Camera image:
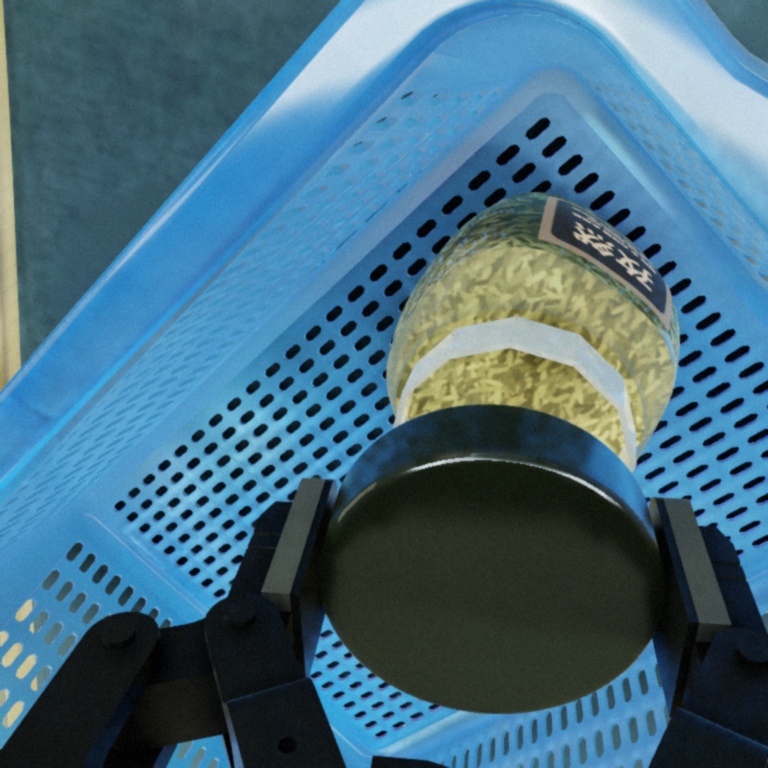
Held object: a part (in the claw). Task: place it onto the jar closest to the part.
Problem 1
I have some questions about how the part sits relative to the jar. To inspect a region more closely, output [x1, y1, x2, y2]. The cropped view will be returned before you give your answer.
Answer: [250, 250, 690, 690]
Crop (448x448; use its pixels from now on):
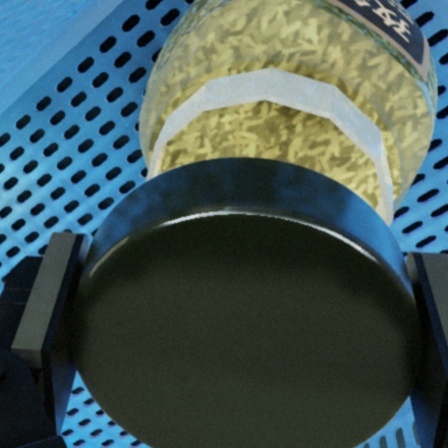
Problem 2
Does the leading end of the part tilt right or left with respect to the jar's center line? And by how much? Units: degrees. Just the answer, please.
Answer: Left, 7°
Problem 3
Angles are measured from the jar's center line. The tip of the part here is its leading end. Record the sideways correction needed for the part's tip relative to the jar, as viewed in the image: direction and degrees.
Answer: Right, 7°
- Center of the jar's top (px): (263, 206)
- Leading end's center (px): (242, 292)
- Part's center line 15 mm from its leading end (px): (241, 344)
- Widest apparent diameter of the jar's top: 249 px
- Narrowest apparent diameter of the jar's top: 205 px
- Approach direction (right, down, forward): [0.24, -0.47, 0.85]
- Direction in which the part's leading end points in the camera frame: [0.12, -0.48, 0.87]
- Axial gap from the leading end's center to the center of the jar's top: 3.12 cm
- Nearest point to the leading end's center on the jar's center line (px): (245, 291)
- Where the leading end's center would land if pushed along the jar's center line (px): (260, 208)
